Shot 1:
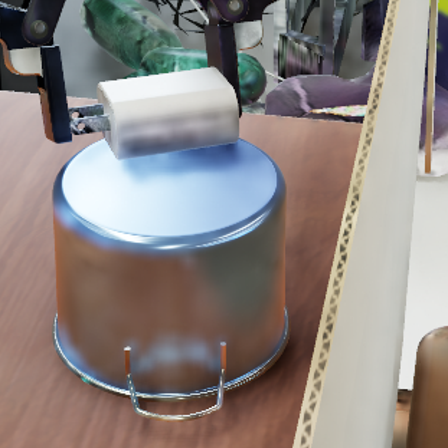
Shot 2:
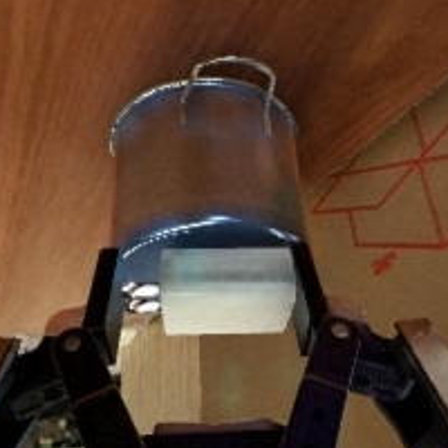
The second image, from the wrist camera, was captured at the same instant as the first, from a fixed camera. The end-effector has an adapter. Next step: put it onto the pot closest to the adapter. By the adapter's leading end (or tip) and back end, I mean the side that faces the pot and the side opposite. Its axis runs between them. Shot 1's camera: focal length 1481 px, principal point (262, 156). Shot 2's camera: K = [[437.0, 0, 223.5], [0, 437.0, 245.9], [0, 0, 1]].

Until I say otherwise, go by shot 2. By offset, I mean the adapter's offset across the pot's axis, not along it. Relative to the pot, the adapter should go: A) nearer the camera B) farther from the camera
B

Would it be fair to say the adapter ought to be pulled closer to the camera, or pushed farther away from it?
pushed

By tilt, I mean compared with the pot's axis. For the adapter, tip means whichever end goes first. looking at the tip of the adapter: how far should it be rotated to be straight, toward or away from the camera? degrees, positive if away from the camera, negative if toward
-7°

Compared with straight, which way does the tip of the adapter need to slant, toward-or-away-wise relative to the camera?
Toward the camera

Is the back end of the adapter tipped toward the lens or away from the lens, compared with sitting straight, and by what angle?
Toward the lens, 7°

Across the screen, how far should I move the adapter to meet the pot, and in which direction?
5 mm to the left

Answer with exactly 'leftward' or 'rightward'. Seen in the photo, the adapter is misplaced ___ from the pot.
rightward
